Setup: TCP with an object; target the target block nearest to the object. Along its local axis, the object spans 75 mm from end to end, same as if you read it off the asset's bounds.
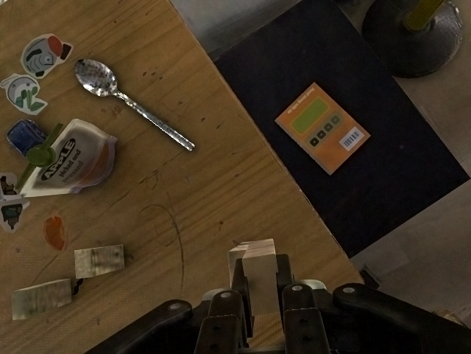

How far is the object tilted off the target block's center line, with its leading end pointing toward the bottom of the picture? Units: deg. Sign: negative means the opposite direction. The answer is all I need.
-2
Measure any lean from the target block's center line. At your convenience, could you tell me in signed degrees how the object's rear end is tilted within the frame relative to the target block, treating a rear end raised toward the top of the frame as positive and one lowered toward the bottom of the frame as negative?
-2°
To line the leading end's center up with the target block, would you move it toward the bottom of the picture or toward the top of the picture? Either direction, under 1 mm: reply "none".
Down
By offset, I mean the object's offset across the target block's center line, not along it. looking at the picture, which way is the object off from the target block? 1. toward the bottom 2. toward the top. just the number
2
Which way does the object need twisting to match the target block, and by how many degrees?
Clockwise, 3°
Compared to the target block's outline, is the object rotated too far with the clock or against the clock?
against
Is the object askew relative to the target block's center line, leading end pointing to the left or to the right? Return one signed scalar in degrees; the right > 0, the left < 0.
-1
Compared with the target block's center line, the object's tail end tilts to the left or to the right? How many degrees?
Right, 1°
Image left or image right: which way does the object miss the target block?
Image right
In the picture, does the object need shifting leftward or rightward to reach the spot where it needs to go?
It needs shifting leftward.
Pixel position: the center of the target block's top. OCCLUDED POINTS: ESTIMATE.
[240, 269]
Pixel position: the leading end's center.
[264, 259]
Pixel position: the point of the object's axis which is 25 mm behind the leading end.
[264, 265]
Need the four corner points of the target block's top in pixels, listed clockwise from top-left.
[226, 251], [249, 249], [253, 288], [230, 290]
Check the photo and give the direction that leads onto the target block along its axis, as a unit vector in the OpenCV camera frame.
[0.09, 0.12, 0.99]
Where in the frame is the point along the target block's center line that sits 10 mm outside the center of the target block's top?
[239, 271]
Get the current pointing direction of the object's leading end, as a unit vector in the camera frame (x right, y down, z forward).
[0.08, 0.08, 0.99]
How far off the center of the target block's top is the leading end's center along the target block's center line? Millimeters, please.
Unclear from nearly end-on: roughly 0 to 21 mm. A look from the side would settle it.
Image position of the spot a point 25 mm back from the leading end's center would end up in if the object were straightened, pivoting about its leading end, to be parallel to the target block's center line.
[263, 264]
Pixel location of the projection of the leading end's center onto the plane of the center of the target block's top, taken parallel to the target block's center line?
[264, 258]
